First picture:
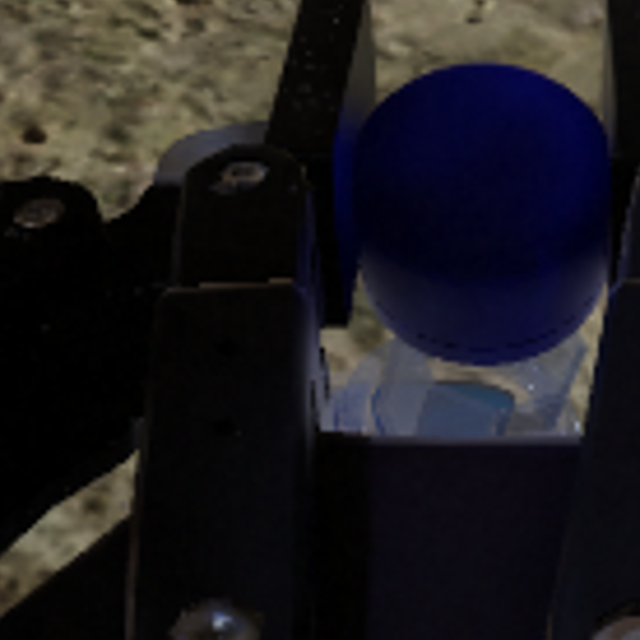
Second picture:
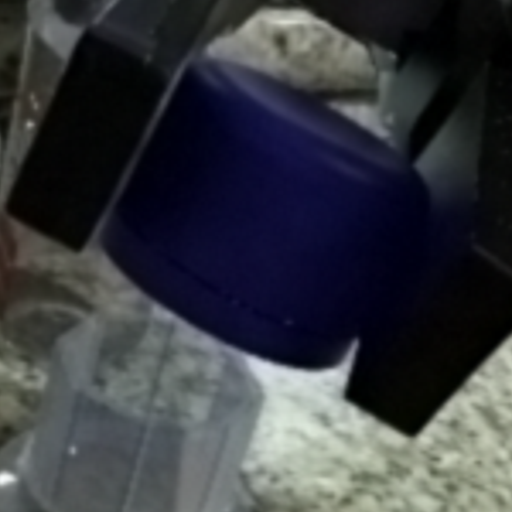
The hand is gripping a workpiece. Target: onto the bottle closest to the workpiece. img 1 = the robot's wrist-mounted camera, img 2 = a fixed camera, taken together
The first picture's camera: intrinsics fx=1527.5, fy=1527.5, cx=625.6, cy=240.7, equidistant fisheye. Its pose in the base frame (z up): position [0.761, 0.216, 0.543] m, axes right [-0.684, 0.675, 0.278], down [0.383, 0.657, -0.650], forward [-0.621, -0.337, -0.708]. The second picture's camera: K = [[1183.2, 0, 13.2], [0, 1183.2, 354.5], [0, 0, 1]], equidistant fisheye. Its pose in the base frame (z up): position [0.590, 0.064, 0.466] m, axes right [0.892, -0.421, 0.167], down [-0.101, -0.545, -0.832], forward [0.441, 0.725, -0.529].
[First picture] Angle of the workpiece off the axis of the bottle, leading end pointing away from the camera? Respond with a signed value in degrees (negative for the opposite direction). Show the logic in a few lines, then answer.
Leading end at (483, 258)
20 mm back along its center line: (482, 155)
If it were straight, that would be at (523, 138)
The difference has a component of 24.8 px nearer to the camera
At about 6.43 px/mm, that's 24.8 / 6.43 = 3.9 mm
Its tail end leans asin(3.9 / 20) = 11° that way, so its leading end points further from the camera
Final answer: 11

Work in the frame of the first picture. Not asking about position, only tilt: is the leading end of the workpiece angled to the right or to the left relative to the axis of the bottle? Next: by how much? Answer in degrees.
Right, 10°

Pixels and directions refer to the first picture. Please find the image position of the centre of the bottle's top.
(493, 338)

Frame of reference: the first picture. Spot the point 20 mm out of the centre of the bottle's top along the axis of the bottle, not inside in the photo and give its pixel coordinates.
(532, 231)

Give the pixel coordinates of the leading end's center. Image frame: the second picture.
(221, 288)

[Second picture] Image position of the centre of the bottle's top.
(160, 367)

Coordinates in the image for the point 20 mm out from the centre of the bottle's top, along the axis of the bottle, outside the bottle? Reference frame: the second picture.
(205, 204)

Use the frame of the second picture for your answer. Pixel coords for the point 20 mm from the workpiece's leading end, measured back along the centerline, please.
(314, 120)

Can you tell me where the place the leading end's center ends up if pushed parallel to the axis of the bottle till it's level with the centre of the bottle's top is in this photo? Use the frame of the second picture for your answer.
(192, 386)

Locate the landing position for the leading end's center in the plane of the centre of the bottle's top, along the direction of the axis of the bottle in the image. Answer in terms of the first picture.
(462, 322)

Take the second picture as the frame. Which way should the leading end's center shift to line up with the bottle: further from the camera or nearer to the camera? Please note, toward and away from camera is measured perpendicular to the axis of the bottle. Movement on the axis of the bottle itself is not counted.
Further
